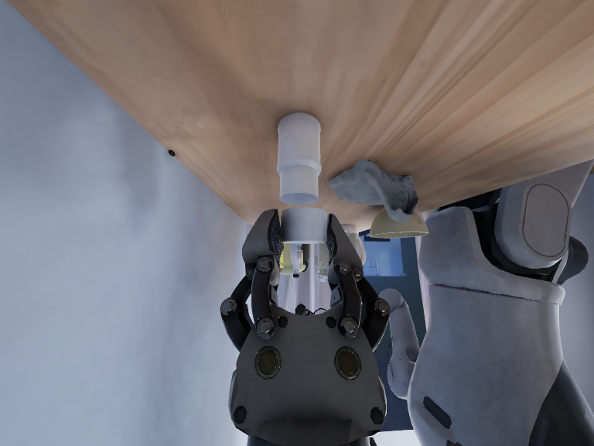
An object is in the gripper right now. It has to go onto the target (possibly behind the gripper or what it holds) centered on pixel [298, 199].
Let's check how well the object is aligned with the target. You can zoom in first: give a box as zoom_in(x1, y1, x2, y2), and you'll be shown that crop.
zoom_in(260, 170, 360, 270)
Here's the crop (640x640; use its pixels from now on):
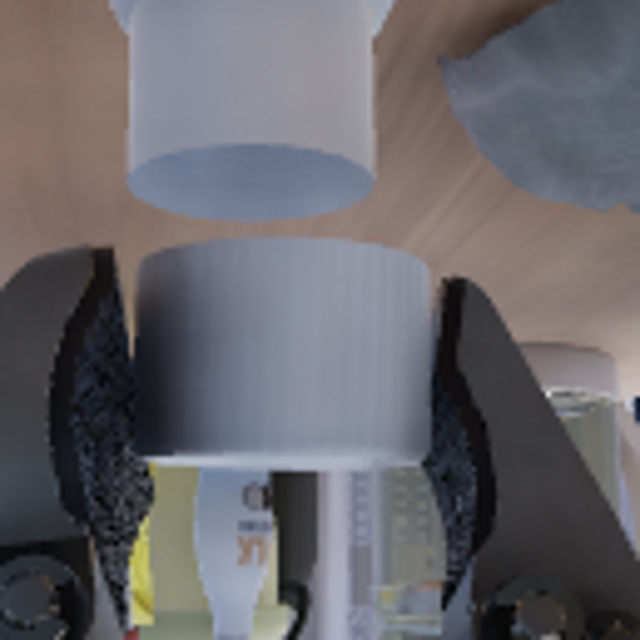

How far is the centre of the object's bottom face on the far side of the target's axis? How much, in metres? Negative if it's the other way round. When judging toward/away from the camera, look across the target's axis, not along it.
-0.0019

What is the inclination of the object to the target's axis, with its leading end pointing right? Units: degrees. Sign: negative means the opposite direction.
0.6
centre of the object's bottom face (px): (281, 271)
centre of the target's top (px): (250, 186)
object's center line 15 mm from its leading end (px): (280, 390)
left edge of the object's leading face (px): (137, 270)

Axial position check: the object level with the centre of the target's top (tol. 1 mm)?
no
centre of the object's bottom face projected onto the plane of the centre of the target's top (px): (281, 181)
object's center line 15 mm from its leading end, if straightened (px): (282, 389)
